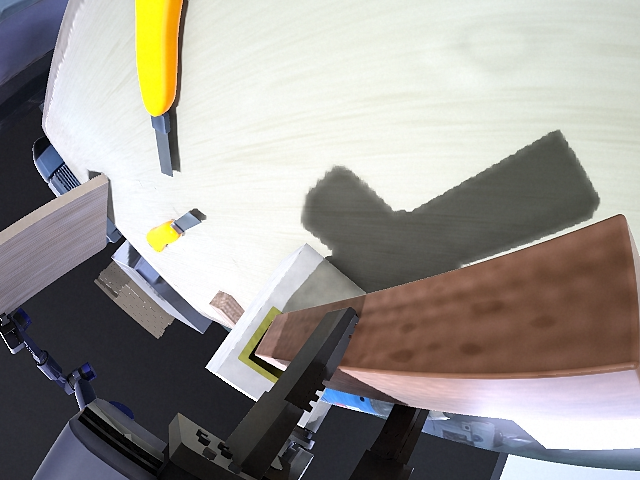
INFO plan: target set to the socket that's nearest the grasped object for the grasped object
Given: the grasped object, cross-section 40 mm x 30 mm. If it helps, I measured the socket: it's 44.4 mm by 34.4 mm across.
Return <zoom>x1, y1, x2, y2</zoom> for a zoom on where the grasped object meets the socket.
<zoom>200, 150, 530, 480</zoom>
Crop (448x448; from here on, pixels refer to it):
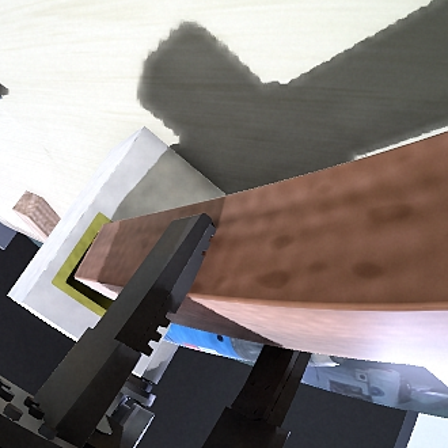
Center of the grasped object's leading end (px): [122, 270]
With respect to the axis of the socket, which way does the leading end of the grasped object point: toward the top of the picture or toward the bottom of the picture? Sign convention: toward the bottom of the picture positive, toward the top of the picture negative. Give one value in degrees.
-1
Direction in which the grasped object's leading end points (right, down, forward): [-0.45, 0.28, 0.85]
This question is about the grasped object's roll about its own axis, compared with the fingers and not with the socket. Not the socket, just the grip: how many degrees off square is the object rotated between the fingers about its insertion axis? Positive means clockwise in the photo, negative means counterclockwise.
-6°
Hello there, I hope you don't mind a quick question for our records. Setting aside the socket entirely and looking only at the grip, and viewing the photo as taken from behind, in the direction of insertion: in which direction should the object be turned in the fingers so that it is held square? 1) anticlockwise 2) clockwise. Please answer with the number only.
2
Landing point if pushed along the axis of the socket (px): [119, 270]
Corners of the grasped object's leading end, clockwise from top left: [102, 223], [167, 263], [142, 315], [72, 277]
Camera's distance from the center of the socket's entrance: 21.4 cm
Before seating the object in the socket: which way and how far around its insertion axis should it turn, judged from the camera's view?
clockwise 5°
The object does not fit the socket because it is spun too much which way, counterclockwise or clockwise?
counterclockwise
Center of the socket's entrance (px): [120, 278]
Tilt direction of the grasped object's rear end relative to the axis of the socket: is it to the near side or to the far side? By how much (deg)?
1 deg to the near side
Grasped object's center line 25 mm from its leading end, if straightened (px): [144, 270]
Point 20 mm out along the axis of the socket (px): [137, 279]
